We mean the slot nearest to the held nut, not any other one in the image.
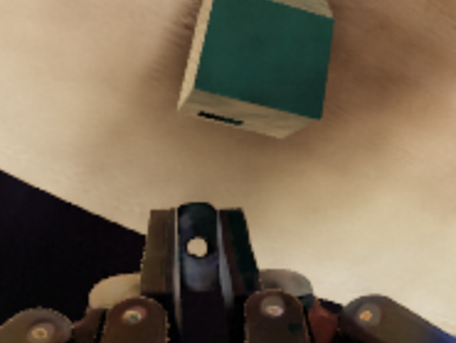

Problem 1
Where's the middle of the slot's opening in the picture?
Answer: x=220, y=118

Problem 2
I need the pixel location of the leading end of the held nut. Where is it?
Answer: x=194, y=202

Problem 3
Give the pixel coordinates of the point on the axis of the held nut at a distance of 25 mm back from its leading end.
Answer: x=199, y=288

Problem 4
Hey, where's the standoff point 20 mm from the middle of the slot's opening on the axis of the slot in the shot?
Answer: x=206, y=185

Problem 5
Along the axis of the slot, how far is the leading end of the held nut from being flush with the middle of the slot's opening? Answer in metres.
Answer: 0.0253 m

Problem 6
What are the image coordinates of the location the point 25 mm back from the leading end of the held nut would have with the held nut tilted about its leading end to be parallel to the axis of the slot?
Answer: x=176, y=287

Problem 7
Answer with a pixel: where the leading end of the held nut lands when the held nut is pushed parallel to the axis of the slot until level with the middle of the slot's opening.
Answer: x=212, y=118

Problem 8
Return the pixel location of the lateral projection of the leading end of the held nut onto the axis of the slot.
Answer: x=202, y=203

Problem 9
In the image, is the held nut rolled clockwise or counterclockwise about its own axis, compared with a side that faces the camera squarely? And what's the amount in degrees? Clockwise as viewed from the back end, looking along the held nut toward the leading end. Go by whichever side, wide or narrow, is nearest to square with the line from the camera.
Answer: Hard to tell from this view: probably between 21° clockwise and 6° counterclockwise. A closer look or another angle would help.

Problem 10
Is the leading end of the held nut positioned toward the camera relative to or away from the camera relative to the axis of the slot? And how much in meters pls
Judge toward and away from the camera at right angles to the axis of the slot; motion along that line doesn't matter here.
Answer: Can't tell exactly from this view: somewhere between 0.0020 m toward and 0.0110 m away. A closer look or another angle would help.

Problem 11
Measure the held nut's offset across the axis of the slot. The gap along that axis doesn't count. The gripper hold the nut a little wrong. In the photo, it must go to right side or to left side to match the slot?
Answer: Right side

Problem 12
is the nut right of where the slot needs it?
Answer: no

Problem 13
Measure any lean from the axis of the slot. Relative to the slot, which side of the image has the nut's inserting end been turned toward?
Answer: Left

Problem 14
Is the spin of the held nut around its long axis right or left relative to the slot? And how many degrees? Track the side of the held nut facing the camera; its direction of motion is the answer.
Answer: Hard to tell from this view: somewhere between 7° left and 21° right. I'd look again from closer, or from another side.

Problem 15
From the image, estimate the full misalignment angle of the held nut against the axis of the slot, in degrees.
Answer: 15°

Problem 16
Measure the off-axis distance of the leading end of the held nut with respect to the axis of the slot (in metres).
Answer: 0.0032 m
